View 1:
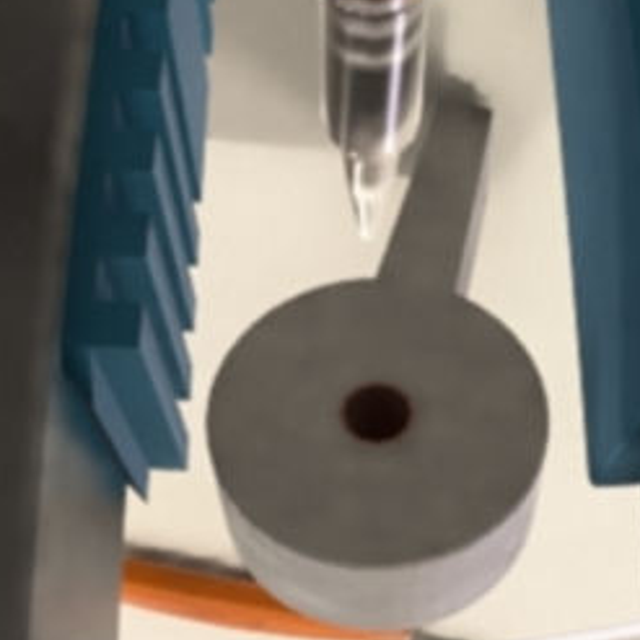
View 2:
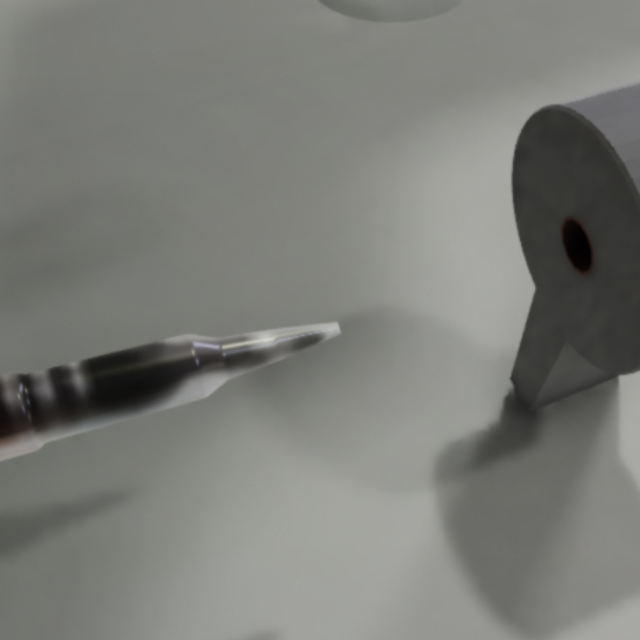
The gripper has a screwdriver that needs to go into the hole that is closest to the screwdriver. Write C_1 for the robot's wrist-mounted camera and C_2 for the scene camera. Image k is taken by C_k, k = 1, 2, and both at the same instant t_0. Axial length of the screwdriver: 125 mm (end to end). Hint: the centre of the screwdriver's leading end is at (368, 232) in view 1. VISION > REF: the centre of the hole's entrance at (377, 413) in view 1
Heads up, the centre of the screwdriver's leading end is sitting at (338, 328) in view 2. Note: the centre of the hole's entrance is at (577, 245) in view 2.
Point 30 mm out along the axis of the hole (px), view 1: (373, 262)
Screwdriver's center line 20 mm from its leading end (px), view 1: (371, 99)
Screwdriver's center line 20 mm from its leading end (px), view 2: (172, 372)
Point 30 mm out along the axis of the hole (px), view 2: (374, 314)
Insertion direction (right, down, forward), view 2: [0.87, -0.33, 0.36]
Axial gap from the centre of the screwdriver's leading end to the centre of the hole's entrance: 35 mm
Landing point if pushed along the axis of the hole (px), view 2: (578, 247)
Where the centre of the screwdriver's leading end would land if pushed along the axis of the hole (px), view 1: (373, 413)

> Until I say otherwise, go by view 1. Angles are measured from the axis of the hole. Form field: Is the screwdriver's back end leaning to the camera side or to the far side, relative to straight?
The back end leans 4° to the camera side.

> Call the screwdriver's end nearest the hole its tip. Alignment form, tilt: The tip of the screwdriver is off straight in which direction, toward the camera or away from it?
The tip is off straight by 4° away from the camera.

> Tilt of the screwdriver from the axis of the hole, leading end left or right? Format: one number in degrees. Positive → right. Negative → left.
-2

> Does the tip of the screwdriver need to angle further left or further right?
Further right

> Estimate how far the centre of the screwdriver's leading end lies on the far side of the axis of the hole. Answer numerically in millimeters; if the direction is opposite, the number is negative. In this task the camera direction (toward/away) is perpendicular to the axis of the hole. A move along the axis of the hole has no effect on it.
0
